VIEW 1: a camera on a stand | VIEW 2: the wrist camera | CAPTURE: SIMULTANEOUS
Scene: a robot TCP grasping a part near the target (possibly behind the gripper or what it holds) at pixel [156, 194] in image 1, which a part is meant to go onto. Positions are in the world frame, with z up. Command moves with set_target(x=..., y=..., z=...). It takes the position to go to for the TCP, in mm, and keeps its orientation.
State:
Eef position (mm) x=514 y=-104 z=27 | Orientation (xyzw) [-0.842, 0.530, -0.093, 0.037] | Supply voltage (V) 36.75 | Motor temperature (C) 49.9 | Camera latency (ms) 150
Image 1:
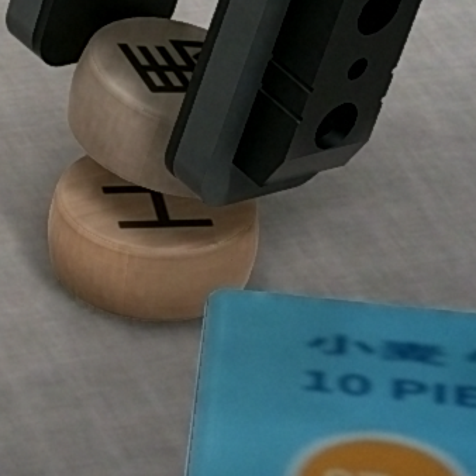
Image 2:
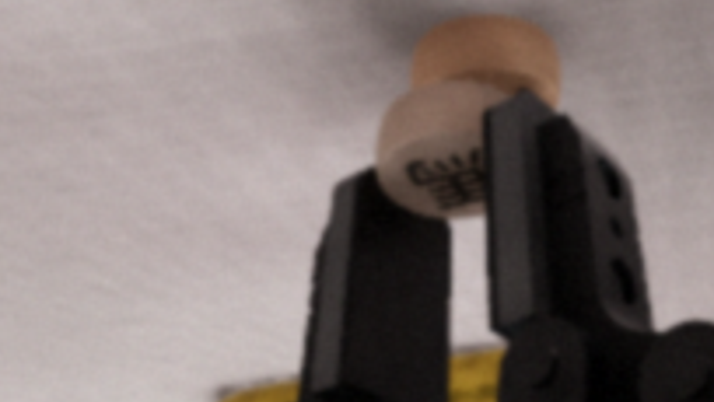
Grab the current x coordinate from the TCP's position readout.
514

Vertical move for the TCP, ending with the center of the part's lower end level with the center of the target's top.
set_target(x=514, y=-104, z=23)
